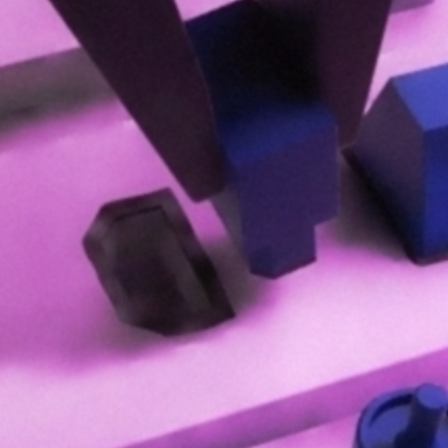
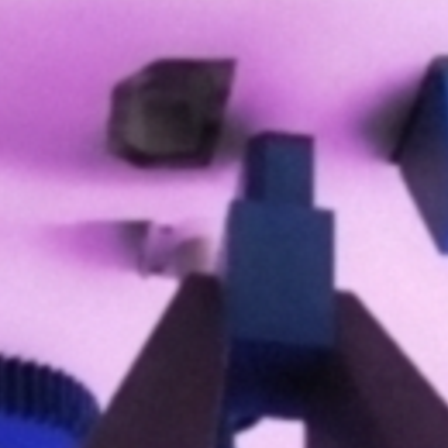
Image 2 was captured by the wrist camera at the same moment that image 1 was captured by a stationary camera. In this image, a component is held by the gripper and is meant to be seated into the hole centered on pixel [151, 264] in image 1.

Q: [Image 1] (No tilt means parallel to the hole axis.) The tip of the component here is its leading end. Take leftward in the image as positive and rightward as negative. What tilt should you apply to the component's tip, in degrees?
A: 7.6°

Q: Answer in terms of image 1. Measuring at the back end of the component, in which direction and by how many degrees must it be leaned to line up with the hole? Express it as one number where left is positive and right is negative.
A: -7.6°

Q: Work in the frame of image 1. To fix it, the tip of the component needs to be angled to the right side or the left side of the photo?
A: It needs to be angled to the left side.

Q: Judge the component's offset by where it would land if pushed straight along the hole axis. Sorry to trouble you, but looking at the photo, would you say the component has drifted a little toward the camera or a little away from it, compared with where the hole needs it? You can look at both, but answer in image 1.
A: away

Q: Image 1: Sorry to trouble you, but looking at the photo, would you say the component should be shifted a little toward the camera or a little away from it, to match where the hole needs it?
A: toward

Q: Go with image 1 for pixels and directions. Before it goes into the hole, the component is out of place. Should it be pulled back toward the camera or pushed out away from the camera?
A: Pulled back

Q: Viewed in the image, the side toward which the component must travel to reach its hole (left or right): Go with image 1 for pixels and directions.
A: Left

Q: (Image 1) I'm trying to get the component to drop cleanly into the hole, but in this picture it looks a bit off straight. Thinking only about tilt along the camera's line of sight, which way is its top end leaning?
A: Toward the camera

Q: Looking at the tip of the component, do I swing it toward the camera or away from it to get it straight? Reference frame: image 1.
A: Toward
